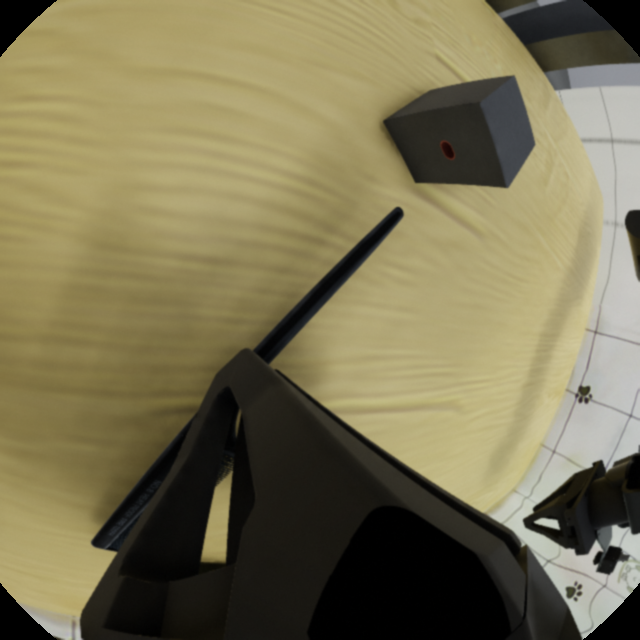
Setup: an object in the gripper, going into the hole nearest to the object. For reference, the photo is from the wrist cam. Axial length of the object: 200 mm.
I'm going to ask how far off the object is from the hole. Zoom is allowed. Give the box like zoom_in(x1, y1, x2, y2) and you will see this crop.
zoom_in(320, 110, 480, 270)
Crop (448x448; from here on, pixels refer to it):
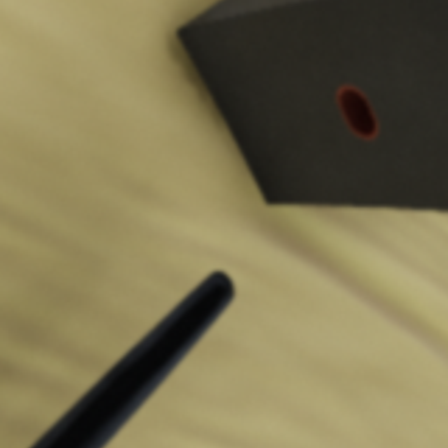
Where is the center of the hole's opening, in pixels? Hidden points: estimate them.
(357, 112)
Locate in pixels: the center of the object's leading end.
(229, 279)
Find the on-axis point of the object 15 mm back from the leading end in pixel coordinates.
(147, 362)
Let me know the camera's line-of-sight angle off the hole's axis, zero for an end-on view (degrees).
41.5 deg
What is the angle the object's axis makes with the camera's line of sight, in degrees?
59.6 deg
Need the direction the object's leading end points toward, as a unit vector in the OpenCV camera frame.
[0.69, -0.72, 0.05]
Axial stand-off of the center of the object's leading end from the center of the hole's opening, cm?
3.45 cm
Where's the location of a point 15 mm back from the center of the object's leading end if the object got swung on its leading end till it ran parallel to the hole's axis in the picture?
(151, 361)
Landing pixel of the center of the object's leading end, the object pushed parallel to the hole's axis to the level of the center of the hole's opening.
(365, 140)
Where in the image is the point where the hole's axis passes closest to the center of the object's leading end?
(217, 249)
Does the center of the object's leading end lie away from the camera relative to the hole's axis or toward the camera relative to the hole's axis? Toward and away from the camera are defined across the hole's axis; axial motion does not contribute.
Away
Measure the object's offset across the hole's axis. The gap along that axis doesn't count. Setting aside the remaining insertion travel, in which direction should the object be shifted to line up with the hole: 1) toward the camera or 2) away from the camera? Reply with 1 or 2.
1
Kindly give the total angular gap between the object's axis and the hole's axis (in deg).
3.2 deg
